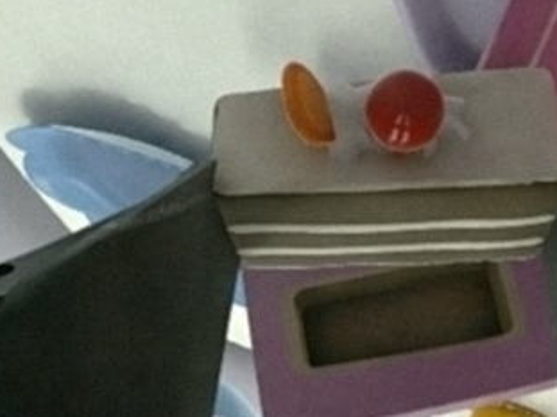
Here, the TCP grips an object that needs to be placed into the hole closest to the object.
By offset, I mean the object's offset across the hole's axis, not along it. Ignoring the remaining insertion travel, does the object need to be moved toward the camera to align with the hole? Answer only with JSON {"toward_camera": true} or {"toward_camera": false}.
{"toward_camera": true}
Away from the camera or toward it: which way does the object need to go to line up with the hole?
toward
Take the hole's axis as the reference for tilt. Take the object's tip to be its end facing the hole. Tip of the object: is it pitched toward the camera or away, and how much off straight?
Toward, 3°
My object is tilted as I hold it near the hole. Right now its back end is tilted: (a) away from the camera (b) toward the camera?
a
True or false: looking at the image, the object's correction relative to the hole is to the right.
True
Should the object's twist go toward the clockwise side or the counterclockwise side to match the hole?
counterclockwise
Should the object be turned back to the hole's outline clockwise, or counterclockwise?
counterclockwise
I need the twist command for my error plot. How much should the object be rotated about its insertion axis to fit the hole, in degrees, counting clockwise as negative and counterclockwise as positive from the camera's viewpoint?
8°
